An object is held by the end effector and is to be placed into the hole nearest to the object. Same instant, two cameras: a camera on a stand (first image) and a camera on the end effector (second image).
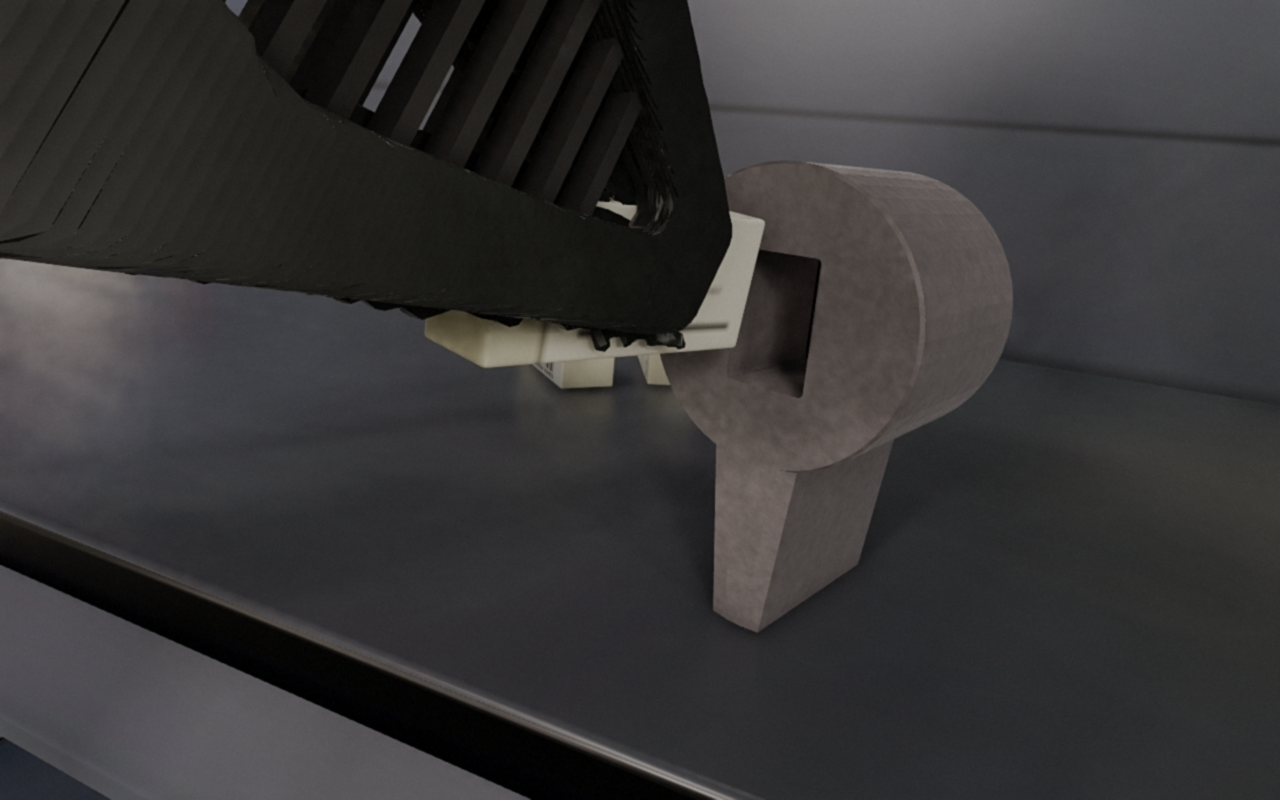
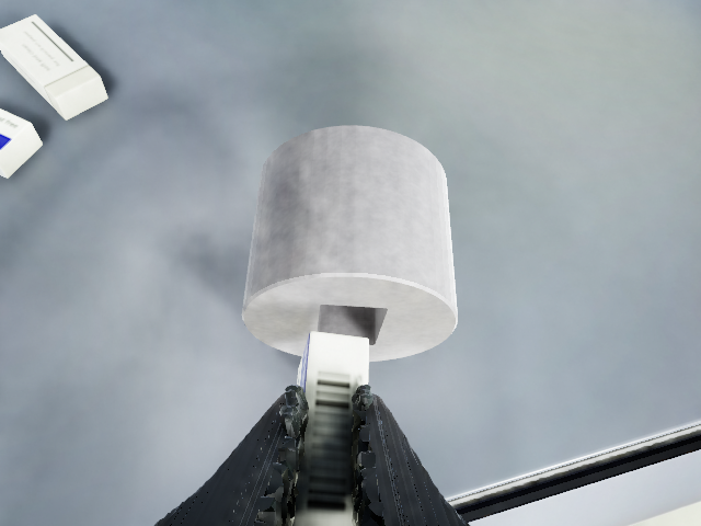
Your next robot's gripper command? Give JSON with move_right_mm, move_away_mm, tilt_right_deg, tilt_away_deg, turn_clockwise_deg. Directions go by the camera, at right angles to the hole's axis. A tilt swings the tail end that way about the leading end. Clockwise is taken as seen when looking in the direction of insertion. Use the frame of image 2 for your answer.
{"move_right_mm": 3.3, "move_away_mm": 6.7, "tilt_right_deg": 1, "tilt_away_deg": 4, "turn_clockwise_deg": -6}
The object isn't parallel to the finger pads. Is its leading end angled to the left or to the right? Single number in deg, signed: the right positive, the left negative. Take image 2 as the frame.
0.0
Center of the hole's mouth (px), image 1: (771, 322)
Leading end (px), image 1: (719, 275)
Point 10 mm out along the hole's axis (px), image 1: (730, 329)
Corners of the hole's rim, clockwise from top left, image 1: (740, 246), (822, 259), (802, 399), (725, 377)
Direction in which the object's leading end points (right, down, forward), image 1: [0.67, -0.10, 0.74]
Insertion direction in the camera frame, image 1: [0.66, -0.17, 0.73]
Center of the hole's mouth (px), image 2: (349, 326)
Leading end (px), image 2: (331, 353)
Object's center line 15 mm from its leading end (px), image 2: (326, 433)
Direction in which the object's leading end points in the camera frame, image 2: [0.04, -0.83, 0.55]
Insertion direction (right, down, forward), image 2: [0.02, -0.87, 0.50]
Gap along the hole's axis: 8 mm
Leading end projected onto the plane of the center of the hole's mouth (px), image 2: (333, 312)
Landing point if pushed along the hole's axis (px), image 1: (754, 272)
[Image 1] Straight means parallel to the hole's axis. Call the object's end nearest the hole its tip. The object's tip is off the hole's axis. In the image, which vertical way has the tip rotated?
Down
